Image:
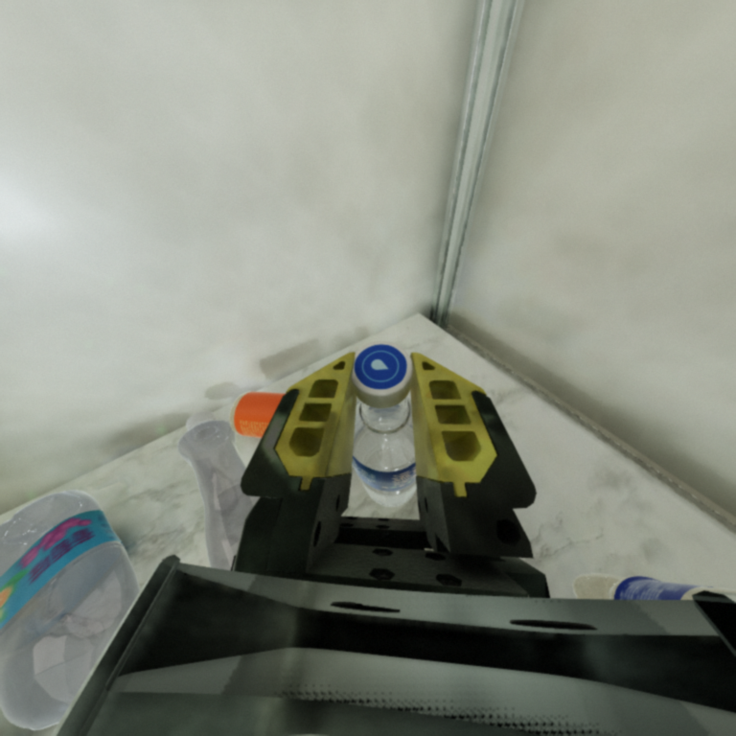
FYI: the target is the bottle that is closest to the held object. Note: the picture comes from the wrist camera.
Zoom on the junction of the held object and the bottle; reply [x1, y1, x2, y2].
[320, 330, 440, 450]
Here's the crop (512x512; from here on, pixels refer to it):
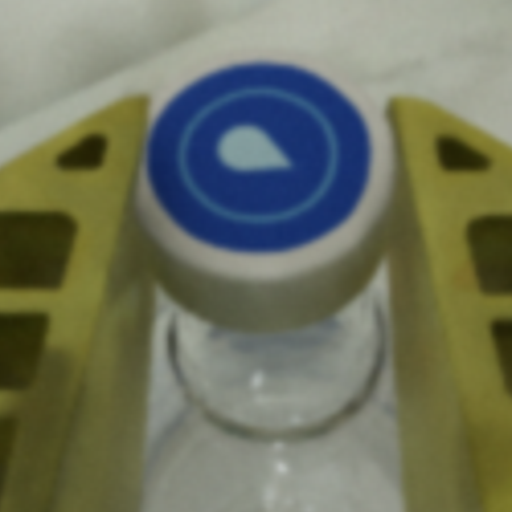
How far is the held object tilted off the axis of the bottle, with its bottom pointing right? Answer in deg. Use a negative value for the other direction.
0
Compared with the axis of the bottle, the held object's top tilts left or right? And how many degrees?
0°
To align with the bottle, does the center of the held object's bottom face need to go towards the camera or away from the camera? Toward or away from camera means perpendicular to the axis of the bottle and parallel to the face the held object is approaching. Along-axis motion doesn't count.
towards
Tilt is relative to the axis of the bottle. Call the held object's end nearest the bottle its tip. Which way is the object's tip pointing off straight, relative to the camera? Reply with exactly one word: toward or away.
away
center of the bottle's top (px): (271,278)
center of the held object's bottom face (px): (262,216)
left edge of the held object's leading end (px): (138,225)
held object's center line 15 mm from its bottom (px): (257,153)
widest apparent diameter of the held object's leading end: 252 px
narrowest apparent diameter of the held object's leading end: 221 px
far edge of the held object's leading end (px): (254,112)
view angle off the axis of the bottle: 33°
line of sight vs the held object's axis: 27°
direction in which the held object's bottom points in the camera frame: [0.09, 0.51, 0.86]
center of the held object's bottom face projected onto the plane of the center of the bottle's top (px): (266,261)
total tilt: 10°
